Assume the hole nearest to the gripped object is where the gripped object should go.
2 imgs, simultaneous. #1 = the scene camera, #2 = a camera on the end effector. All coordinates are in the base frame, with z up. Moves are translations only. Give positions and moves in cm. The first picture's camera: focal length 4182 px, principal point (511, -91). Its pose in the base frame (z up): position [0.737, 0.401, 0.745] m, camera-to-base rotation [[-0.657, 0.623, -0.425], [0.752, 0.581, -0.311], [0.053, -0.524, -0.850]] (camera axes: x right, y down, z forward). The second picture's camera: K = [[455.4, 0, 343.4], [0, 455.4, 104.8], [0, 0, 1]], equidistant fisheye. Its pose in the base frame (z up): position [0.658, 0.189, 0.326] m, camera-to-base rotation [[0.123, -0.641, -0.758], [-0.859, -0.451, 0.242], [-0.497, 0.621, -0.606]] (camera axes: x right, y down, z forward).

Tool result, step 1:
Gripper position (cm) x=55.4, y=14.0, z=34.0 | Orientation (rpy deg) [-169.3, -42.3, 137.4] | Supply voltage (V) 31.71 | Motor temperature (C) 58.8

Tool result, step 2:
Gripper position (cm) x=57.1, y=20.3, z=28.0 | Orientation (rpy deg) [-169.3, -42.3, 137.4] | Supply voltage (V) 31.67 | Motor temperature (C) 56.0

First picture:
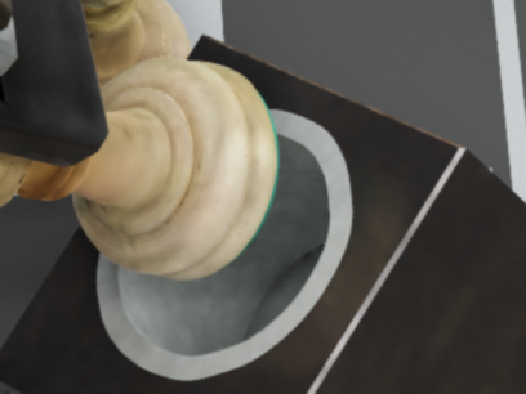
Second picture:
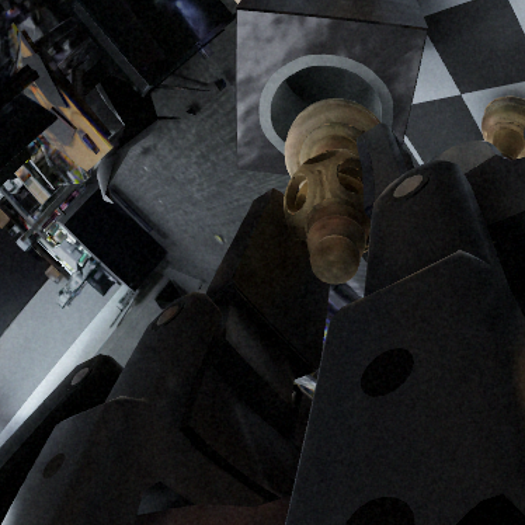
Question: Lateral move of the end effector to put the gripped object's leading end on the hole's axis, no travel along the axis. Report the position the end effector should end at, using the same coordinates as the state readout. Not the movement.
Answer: x=57.7, y=20.8, z=28.0
